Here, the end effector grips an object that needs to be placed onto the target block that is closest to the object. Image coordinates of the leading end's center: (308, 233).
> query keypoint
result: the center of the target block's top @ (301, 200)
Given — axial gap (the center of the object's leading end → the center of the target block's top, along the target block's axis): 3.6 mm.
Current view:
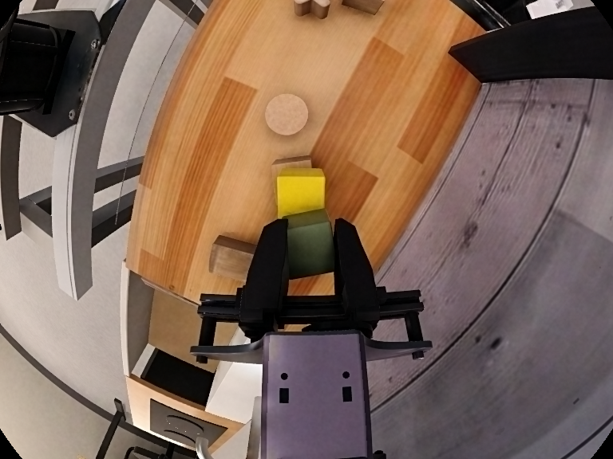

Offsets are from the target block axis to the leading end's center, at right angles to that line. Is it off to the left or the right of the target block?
right
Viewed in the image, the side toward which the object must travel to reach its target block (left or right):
Left
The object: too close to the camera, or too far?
Too far
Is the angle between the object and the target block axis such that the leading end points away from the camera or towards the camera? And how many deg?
Away, 4 degrees
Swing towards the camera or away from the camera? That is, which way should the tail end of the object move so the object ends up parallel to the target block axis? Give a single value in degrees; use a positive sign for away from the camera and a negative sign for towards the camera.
4
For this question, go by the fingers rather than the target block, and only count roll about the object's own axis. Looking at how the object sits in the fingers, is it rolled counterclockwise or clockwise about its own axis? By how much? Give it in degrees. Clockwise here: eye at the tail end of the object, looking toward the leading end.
Counterclockwise, 10 degrees
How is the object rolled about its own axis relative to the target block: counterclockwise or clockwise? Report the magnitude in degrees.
Counterclockwise, 11 degrees
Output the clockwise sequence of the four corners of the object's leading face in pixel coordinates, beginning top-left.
(281, 215), (326, 207), (333, 251), (291, 258)
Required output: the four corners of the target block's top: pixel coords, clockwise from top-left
(276, 176), (325, 176), (324, 222), (277, 222)
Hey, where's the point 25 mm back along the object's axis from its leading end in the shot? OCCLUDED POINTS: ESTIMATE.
(308, 250)
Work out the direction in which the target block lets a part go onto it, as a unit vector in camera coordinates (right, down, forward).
[-0.01, -0.39, 0.92]
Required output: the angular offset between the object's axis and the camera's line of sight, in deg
20 degrees
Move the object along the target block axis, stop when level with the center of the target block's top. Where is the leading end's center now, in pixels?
(307, 231)
